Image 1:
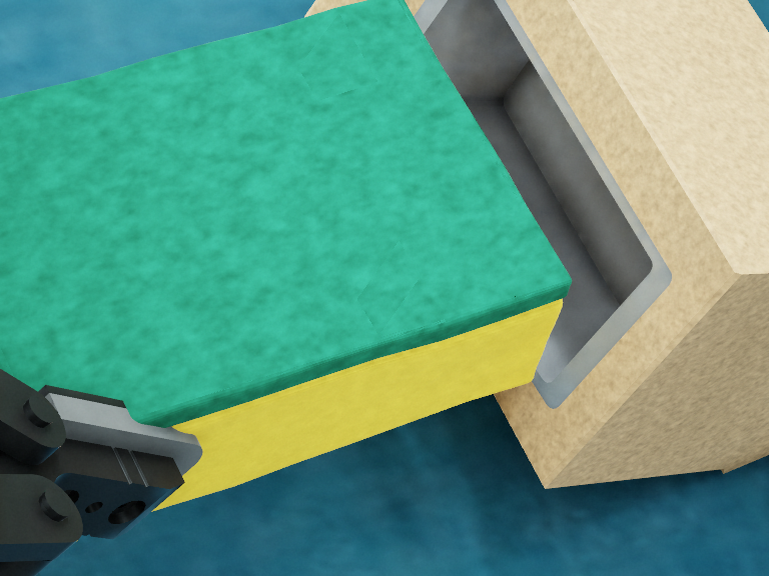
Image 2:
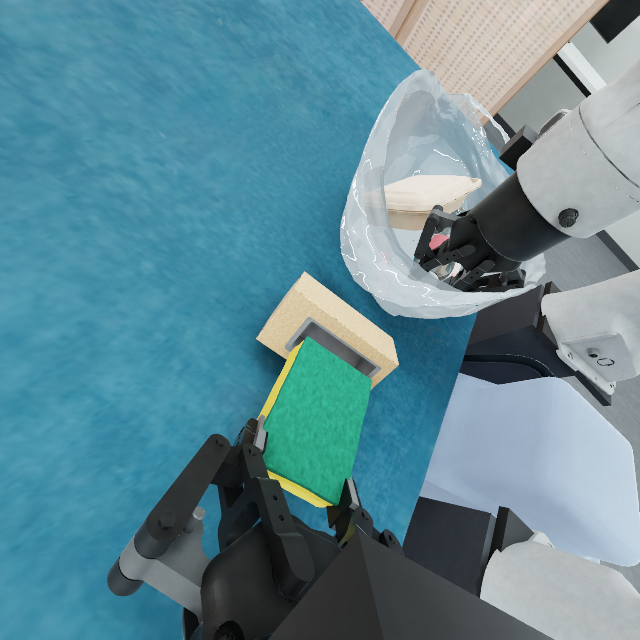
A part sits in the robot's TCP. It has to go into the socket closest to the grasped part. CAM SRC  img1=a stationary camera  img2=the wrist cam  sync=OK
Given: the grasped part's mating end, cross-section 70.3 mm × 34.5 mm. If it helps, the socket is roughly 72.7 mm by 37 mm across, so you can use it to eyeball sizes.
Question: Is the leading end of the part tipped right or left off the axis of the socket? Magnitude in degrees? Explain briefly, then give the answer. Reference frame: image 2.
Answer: Leading end at [330, 364]
50 mm back along its center line: [311, 416]
If it were straight, that would be at [325, 404]
The difference has a component of 12.1 px left
At about 1.35 px/mm, that's 12.1 / 1.35 = 9.0 mm
Its back end leans asin(9.0 / 50) = 10° that way, so its leading end points right
Answer: right, 10°
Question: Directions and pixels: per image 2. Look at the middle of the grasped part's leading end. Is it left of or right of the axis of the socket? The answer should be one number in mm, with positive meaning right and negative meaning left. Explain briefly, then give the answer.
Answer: Leading end at [330, 364], socket at [332, 357]
Gap along the axis ≈ 8.5 mm
Pushed straight in, it lands at [331, 359]
Its miss has a component of 0.4 px left
Scale that way ≈ 1.11 px/mm
Offset = 0.4 / 1.11 = 0.4 mm
Answer: -0.4
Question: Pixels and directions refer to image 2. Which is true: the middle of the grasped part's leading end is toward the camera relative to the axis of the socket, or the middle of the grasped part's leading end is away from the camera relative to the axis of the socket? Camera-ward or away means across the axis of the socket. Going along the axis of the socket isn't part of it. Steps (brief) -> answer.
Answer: Image 2: leading end at [330, 364], socket at [332, 357]
Image 1: leading end at [470, 184], socket at [508, 176]
Let g be the gap along the axis, d the offset away from image 2's camera, and s the offset to the right in image 2
s ≈ -0.4 mm
In image 2 it looks 6.0 mm out along the axis: 0.56 g + 0.83 d = 6.0
In image 1 it looks 1.4 mm across the axis (down is positive): 0.95 d + 0.32 s = 1.4
Solving: g = 8.3 mm, d = 1.6 mm
Answer: away
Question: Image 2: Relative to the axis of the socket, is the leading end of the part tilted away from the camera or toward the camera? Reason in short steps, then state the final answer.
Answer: Leading end at [330, 364]
50 mm back along its center line: [311, 416]
If it were straight, that would be at [325, 404]
The difference has a component of 16.9 px away from the camera
At about 1.02 px/mm, that's 16.9 / 1.02 = 16.6 mm
Its back end leans asin(16.6 / 50) = 19° that way, so its leading end points toward the camera
Answer: toward
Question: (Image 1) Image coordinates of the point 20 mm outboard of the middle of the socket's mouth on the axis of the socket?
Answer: [426, 177]
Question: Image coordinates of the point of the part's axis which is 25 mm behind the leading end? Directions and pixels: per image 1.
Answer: [348, 221]
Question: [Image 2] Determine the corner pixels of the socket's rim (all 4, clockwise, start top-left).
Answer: [311, 320], [376, 367], [350, 391], [288, 348]
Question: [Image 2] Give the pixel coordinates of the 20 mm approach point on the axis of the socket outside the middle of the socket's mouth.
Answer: [330, 371]
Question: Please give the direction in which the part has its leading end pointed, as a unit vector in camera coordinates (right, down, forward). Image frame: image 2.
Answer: [0.32, -0.67, 0.67]
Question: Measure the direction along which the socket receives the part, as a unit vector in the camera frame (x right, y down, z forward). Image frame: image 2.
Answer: [0.12, -0.43, 0.89]
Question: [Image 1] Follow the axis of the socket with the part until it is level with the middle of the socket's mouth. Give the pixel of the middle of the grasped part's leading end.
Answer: [505, 184]
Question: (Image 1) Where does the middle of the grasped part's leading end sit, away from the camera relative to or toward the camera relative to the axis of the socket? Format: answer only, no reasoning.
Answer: away
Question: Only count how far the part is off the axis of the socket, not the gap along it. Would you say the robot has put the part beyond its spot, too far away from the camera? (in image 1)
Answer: Yes
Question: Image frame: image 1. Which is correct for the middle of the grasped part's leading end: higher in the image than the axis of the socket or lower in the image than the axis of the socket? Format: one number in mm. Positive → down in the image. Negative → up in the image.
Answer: 1.4
